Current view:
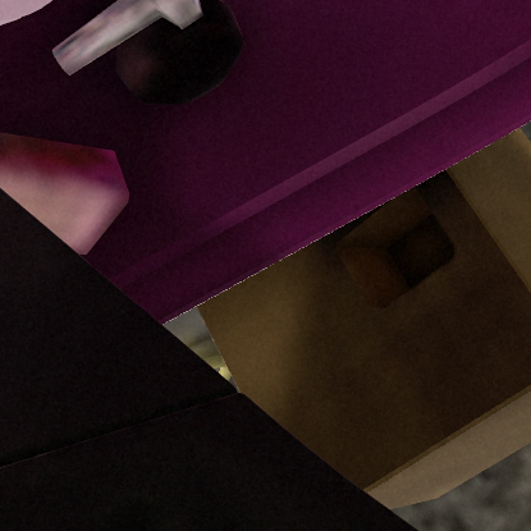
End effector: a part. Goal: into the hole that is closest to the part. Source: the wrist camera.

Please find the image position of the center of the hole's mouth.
[393, 249]
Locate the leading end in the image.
[98, 205]
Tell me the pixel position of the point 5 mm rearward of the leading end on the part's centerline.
[45, 198]
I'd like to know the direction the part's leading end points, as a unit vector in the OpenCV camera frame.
[0.86, 0.14, 0.49]
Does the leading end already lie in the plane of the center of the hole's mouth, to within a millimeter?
no
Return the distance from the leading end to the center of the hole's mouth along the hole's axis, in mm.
50.9 mm
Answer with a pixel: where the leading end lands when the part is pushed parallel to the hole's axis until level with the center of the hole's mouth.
[413, 230]
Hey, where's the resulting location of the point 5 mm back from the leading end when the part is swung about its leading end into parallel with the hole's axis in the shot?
[54, 201]
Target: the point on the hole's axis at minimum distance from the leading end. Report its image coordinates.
[76, 230]
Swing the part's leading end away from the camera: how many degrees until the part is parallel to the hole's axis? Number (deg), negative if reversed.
13.6
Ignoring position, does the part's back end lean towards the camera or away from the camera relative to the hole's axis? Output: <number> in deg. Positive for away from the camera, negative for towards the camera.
13.6
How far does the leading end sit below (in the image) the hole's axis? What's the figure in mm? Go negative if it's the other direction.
-2.2
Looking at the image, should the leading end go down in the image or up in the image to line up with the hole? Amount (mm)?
down, 2.2 mm
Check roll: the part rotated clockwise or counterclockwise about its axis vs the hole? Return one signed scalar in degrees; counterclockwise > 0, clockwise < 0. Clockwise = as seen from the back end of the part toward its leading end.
0.9
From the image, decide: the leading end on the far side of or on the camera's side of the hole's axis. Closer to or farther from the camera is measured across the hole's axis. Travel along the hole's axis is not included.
camera's side
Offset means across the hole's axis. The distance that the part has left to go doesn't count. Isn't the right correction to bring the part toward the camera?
No
